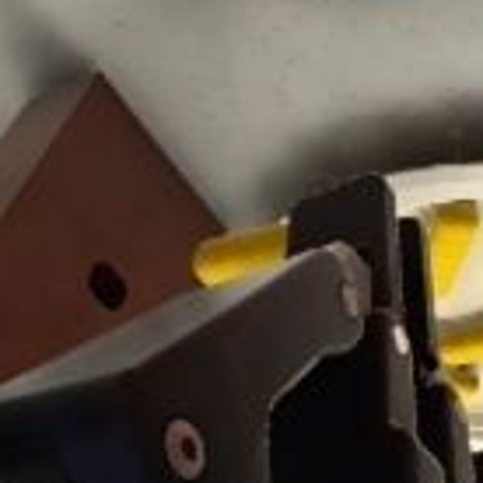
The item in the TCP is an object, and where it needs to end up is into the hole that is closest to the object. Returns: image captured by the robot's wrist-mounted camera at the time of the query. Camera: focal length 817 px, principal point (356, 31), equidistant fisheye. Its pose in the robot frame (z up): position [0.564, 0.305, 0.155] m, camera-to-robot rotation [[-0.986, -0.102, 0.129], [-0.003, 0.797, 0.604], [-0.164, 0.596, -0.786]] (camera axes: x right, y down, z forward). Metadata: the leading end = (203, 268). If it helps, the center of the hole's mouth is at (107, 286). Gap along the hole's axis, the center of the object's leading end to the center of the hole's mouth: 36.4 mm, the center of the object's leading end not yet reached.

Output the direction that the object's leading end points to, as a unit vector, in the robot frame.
[0.88, 0.48, 0.03]
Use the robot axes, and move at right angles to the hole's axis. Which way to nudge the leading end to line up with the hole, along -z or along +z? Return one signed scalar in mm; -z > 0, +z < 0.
3
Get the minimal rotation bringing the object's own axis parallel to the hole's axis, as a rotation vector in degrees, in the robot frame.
[-1, 2, 1]
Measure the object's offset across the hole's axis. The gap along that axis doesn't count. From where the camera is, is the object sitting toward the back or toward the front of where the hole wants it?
front
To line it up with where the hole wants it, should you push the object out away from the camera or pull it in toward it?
Push out
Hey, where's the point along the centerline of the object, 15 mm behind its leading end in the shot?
(257, 257)
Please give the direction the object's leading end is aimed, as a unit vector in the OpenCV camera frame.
[-0.87, 0.31, 0.37]
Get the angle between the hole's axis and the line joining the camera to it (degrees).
44.5
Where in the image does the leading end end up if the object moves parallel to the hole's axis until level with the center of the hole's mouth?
(95, 286)
